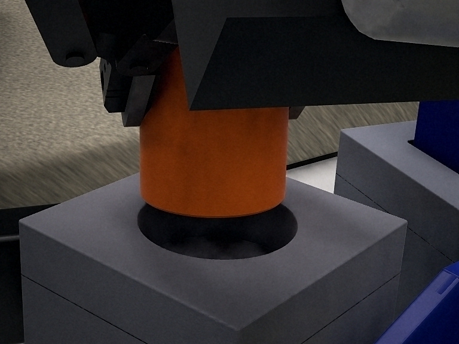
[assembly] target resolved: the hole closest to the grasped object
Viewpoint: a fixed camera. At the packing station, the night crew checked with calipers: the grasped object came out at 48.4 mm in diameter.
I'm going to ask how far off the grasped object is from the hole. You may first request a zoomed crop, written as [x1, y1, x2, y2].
[50, 40, 330, 320]
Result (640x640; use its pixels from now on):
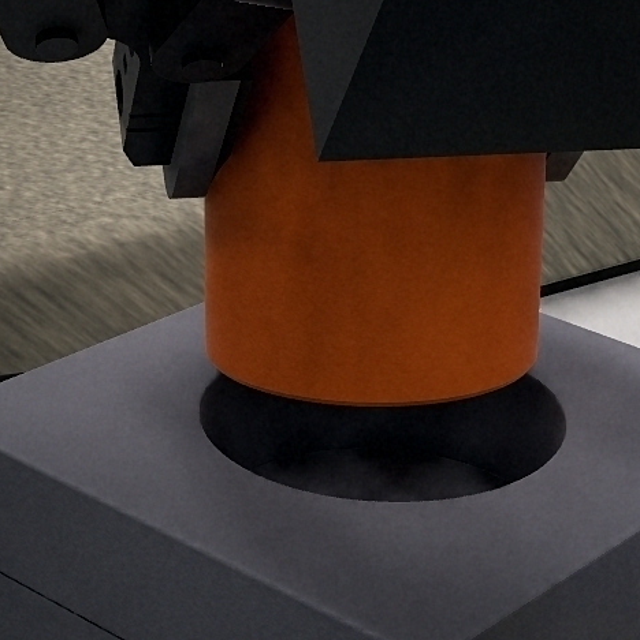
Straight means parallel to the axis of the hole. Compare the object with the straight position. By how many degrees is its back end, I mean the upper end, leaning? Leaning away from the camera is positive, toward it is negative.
+6°
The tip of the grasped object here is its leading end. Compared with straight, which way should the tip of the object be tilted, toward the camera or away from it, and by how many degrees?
Away from the camera, 6°
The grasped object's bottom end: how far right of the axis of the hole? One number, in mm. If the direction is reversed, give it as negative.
-2.1
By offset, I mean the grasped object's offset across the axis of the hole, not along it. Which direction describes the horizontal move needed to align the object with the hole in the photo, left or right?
Right
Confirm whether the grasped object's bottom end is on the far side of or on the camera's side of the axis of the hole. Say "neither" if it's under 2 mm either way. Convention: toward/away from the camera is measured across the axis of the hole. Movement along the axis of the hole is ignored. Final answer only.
Far side
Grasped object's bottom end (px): (371, 351)
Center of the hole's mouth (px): (383, 411)
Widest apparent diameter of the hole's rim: 365 px
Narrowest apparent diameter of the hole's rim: 163 px
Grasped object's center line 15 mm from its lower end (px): (373, 252)
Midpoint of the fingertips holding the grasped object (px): (363, 117)
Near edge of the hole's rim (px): (379, 500)
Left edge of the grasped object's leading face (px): (205, 347)
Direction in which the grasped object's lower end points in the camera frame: [-0.02, 0.96, 0.30]
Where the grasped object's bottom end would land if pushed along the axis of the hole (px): (369, 386)
